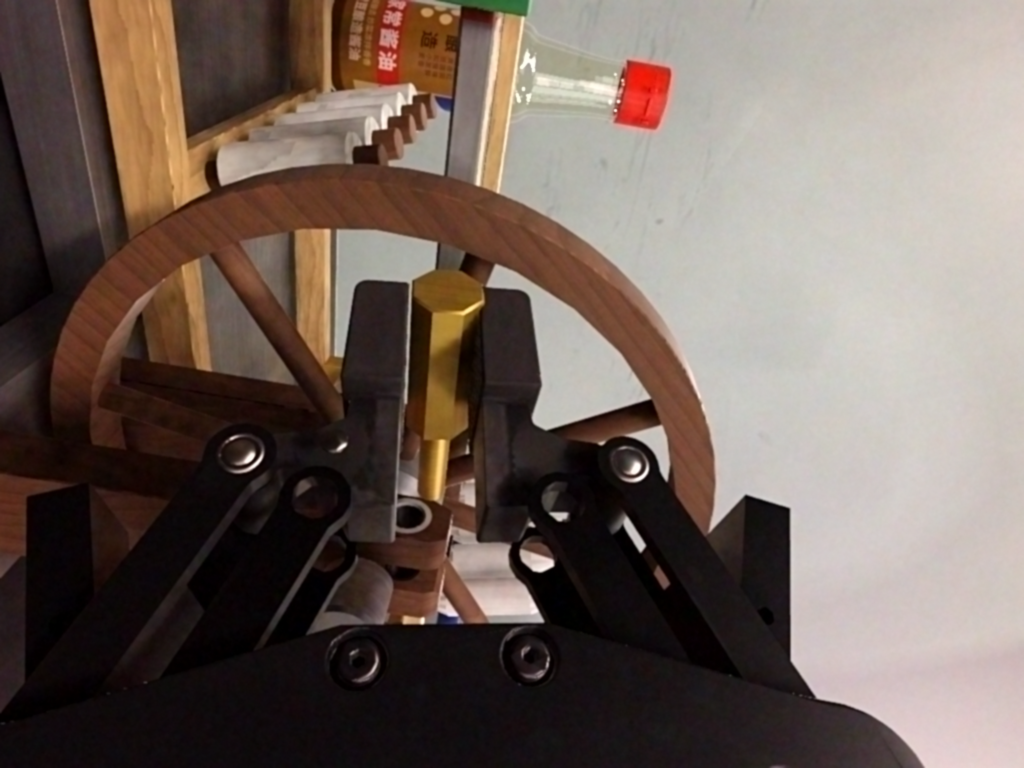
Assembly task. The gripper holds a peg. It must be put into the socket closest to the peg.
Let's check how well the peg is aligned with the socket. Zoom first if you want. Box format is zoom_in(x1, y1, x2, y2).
zoom_in(300, 320, 530, 550)
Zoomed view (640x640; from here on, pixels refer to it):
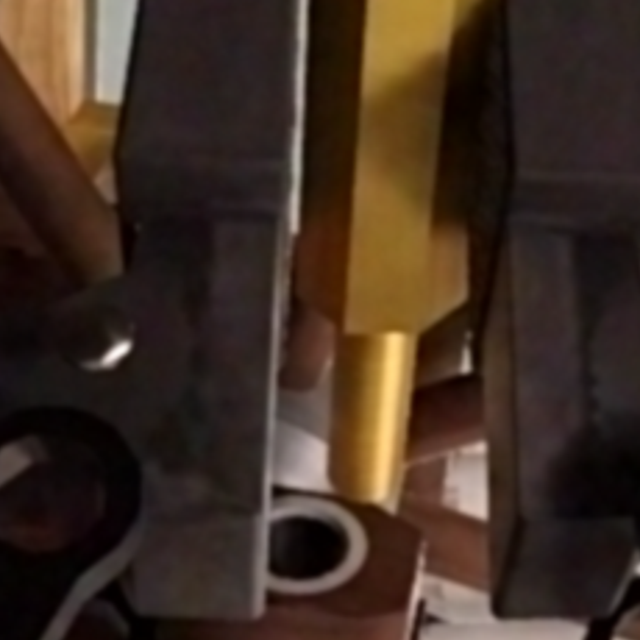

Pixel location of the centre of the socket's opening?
(298, 544)

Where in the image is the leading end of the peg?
(362, 479)

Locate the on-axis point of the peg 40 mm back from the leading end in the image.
(403, 10)

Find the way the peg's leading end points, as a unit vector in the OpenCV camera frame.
[-0.14, 0.72, 0.68]

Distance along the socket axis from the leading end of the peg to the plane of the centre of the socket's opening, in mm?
4.4 mm

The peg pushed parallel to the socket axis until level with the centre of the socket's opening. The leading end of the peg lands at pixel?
(358, 528)

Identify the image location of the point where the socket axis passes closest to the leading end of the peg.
(301, 495)

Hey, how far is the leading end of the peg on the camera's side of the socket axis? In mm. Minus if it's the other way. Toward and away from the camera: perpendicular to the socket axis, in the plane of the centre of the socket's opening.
-1.8

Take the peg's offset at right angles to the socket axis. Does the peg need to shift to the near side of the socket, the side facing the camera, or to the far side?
near

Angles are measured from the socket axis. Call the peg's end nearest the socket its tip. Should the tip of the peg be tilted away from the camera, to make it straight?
No

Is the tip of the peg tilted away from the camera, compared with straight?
Yes

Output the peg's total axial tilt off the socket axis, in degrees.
10°
